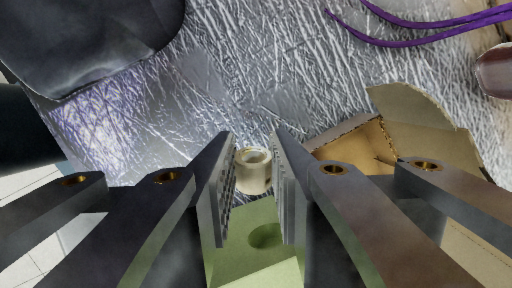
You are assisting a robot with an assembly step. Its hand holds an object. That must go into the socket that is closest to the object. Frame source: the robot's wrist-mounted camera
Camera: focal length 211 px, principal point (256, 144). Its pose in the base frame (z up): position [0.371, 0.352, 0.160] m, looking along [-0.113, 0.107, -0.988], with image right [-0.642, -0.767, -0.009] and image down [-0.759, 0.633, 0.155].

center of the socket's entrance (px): (267, 234)
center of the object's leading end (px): (253, 182)
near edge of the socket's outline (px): (271, 247)
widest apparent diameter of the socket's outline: 42 px
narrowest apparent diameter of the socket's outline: 24 px
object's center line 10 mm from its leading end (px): (253, 166)
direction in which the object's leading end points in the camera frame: [0.02, 0.87, 0.49]
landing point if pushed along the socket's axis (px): (269, 239)
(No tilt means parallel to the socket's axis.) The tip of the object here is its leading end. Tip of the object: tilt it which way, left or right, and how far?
11° to the right
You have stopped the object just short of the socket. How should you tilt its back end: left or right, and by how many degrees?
Left, 11°
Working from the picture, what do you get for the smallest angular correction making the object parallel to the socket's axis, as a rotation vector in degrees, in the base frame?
[9, 19, 13]
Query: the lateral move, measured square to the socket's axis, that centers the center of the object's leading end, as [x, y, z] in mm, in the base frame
[0.3, 0.6, -4.8]
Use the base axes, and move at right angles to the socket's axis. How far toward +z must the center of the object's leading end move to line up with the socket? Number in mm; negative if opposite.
-5
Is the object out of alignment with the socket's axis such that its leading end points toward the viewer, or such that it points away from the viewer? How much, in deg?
22° away
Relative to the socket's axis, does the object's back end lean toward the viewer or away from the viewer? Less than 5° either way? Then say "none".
toward
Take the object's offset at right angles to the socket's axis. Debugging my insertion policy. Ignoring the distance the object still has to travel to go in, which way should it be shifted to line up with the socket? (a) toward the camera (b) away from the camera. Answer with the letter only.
b
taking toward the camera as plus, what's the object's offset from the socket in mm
+5 mm
